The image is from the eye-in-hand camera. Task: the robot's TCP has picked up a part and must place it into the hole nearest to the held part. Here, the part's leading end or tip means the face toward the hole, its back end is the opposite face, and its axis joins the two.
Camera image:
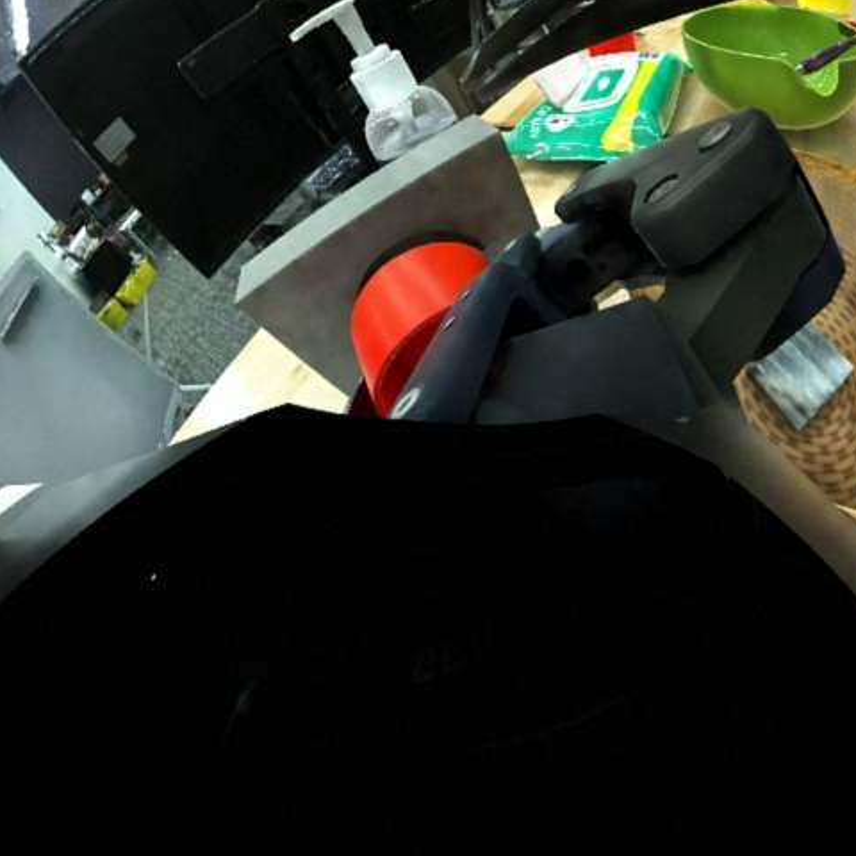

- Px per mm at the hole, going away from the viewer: 1.8
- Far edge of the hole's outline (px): [450, 342]
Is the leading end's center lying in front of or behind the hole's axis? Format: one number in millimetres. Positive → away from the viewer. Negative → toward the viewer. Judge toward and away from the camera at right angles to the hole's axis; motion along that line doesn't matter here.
-8.9
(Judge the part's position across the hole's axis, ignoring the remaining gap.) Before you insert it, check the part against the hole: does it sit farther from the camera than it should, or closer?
Closer
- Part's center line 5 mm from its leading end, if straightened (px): [431, 318]
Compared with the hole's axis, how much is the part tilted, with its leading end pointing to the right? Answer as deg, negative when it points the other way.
-6.5
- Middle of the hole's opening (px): [430, 296]
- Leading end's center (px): [427, 310]
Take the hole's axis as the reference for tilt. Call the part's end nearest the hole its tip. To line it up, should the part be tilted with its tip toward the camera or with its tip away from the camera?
Tilt it 2.7° with its tip away from the camera.
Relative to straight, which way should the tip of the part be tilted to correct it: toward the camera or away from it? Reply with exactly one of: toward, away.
away
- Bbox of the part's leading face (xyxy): [350, 240, 496, 367]
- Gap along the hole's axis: 17.2 mm
